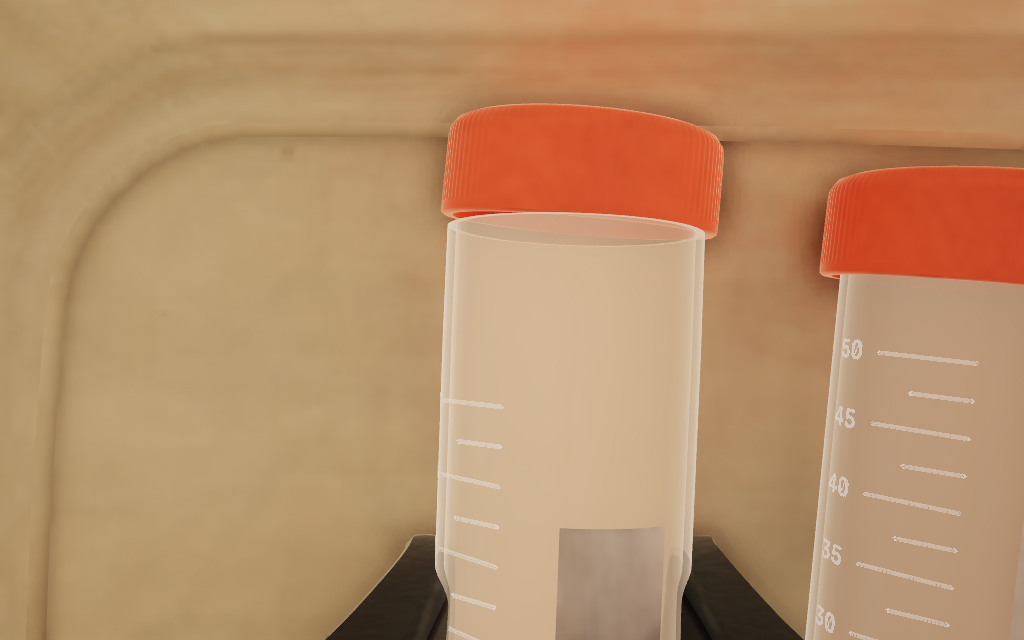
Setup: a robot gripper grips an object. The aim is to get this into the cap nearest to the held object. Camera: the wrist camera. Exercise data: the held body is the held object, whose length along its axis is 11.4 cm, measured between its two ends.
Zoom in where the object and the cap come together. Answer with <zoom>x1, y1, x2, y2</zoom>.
<zoom>240, 80, 800, 640</zoom>
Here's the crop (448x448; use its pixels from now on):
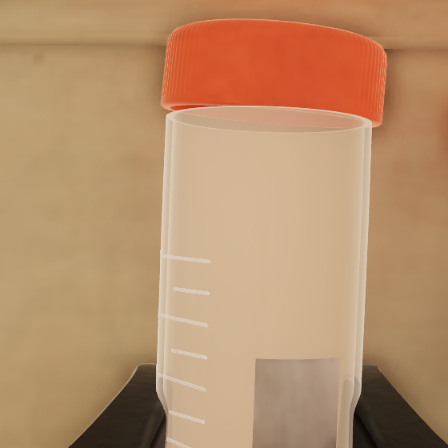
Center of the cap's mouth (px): (270, 117)
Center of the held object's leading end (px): (268, 121)
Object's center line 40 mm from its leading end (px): (257, 396)
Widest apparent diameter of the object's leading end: 204 px
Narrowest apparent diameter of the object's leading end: 27 px
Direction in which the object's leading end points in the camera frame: [0.04, -1.00, 0.03]
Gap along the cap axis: 0.13 cm
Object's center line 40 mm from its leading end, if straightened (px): (243, 391)
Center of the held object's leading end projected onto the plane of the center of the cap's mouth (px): (268, 112)

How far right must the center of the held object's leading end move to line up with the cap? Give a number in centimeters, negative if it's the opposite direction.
0.02

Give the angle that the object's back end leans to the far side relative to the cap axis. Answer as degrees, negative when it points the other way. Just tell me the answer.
-4

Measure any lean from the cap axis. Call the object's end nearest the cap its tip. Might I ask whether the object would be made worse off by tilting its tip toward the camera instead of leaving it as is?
No

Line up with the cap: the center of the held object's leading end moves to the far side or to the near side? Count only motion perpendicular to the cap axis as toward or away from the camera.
Far side

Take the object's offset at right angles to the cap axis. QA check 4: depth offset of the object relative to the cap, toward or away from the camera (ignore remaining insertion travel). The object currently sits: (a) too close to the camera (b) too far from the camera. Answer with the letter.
a

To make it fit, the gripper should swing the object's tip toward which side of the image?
Right

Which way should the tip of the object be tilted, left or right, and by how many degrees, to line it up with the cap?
Right, 3 degrees
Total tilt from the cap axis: 5 deg
